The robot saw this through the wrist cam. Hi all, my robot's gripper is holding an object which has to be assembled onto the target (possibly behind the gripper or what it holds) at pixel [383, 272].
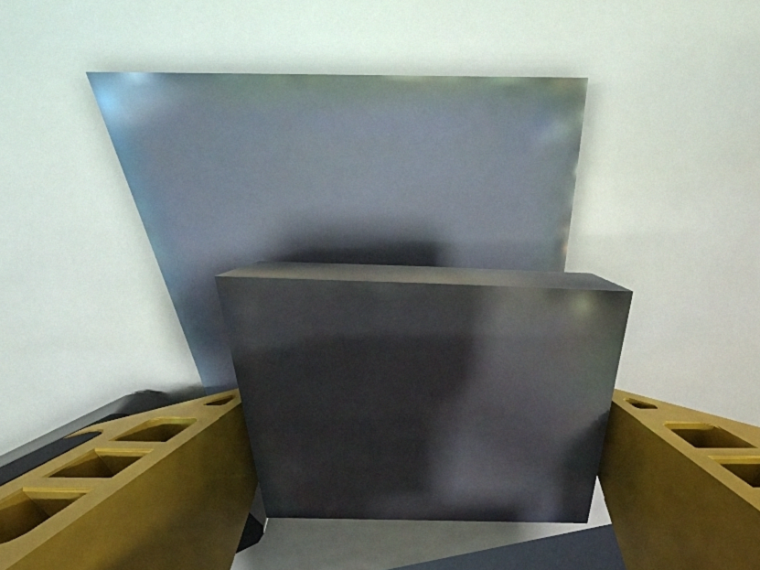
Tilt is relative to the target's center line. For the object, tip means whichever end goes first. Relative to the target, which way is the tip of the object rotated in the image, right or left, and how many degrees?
Right, 9.4 degrees
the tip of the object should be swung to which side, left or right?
left
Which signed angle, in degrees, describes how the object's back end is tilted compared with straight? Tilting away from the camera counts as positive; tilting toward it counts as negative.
-6.4°
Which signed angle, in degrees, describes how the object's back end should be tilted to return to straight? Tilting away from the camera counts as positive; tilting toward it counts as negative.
+6.4°
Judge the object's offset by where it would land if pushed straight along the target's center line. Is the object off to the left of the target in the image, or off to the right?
It's off to the right.
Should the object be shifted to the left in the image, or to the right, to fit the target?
It should be shifted to the left.
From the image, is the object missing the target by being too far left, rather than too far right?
No
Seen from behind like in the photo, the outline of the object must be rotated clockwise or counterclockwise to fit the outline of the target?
counterclockwise
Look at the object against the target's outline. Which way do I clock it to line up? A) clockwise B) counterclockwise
B
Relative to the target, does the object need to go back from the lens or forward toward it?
Forward toward the lens, 31.3 mm.
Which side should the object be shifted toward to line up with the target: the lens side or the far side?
the lens side
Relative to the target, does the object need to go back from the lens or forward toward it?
Forward toward the lens, 31.3 mm.
